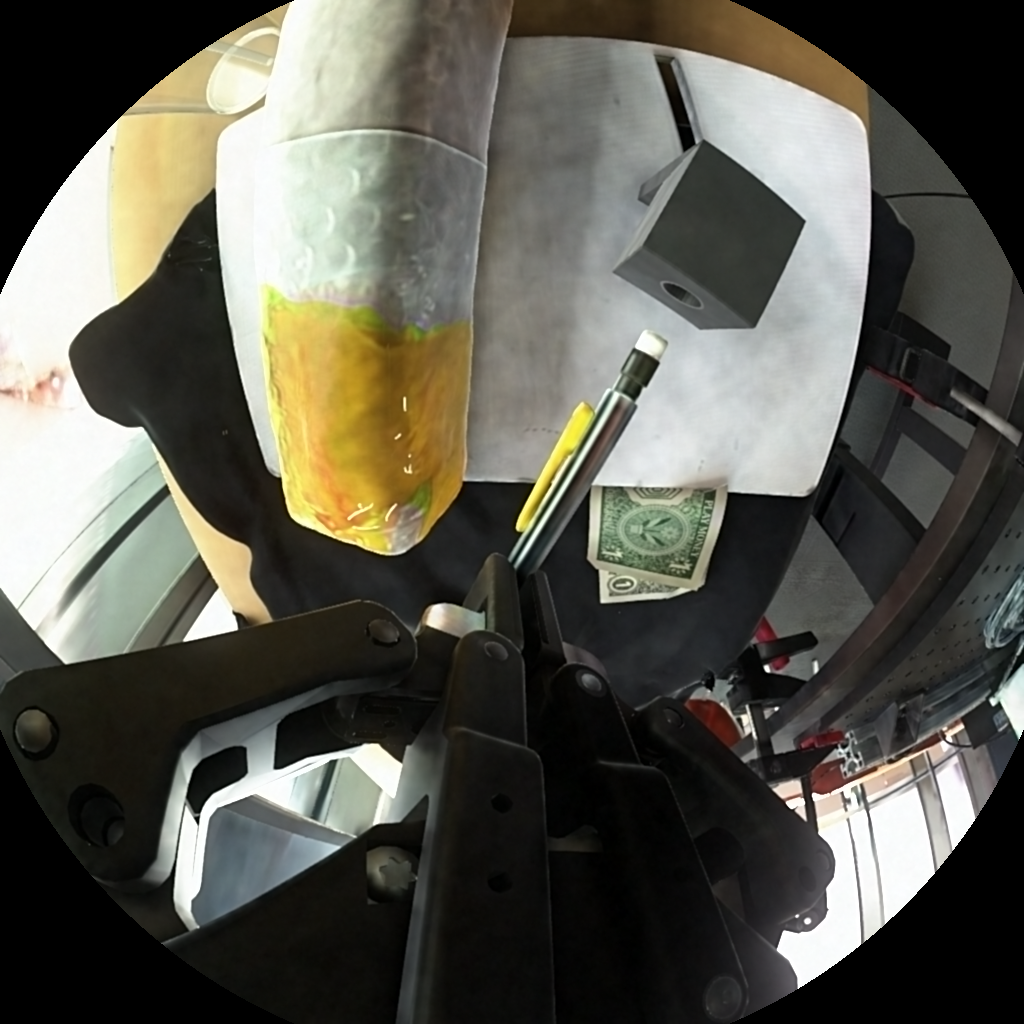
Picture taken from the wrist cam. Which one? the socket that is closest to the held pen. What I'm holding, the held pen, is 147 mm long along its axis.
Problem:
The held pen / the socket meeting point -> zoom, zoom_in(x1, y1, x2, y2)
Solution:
zoom_in(550, 240, 770, 460)
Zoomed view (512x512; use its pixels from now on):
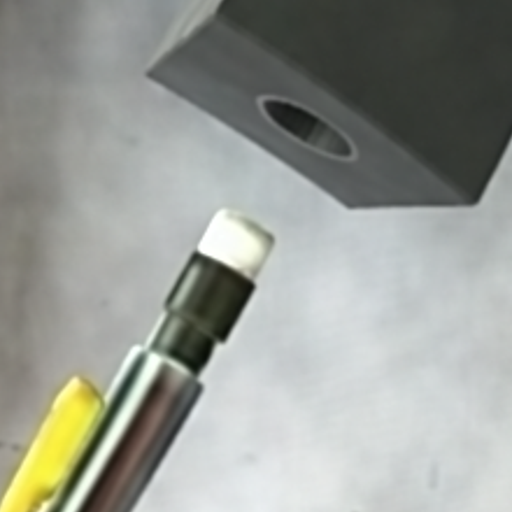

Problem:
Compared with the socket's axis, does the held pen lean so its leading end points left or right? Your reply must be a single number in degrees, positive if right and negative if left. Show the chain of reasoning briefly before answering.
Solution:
Leading end at [249, 223]
30 mm back along its center line: [103, 480]
If it were straight, that would be at [101, 479]
The difference has a component of 2.1 px right
At about 9.96 px/mm, that's 2.1 / 9.96 = 0.2 mm
Its back end leans asin(0.2 / 30) = 0° that way
Answer: 0

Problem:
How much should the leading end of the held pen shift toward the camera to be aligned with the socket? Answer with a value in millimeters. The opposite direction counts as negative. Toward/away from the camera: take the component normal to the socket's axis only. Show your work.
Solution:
Leading end at [249, 223], socket at [307, 128]
Gap along the axis ≈ 12.6 mm
Pushed straight in, it lands at [306, 121]
Its miss has a component of 5.4 px toward the camera
Scale that way ≈ 2.93 px/mm
Offset = 5.4 / 2.93 = 1.8 mm
Answer: -1.8
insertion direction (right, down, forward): [0.45, -0.80, -0.39]
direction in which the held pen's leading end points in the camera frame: [0.45, -0.81, -0.38]
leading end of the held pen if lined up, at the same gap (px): [251, 228]
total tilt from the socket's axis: 1°
